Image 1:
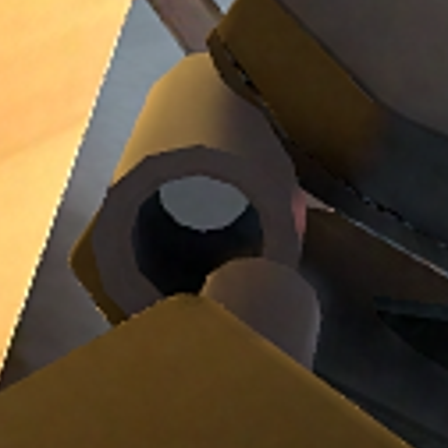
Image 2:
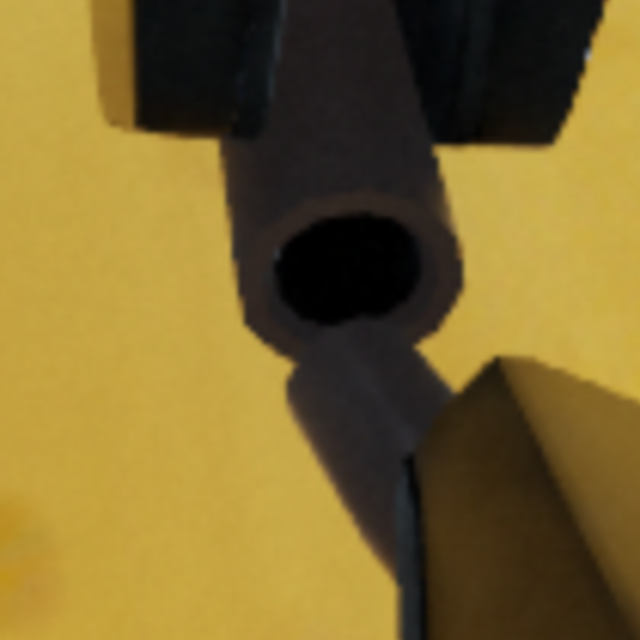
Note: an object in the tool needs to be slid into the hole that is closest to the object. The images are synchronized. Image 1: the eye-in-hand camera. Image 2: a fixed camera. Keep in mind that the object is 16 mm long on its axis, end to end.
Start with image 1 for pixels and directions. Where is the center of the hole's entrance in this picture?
(196, 246)

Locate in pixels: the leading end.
(260, 307)

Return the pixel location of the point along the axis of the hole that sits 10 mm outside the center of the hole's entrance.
(175, 320)

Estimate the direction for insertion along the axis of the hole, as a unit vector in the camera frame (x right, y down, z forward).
[0.03, -0.17, 0.98]

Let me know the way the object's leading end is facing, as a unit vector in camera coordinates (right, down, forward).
[0.16, -0.48, 0.86]

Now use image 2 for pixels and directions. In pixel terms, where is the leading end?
(347, 372)

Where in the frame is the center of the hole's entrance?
(352, 280)

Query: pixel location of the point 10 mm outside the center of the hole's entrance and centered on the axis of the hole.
(384, 483)

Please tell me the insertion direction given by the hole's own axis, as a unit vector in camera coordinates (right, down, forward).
[-0.11, -0.50, 0.86]

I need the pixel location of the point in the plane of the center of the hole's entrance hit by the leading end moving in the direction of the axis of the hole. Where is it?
(324, 223)

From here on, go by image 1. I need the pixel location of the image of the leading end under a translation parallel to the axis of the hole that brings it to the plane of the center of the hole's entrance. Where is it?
(268, 251)

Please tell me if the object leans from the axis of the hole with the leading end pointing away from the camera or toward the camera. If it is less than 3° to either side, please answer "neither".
Toward

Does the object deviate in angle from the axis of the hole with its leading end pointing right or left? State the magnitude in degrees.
Right, 4°

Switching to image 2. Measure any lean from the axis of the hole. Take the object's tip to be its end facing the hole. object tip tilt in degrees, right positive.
-20

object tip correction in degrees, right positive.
20
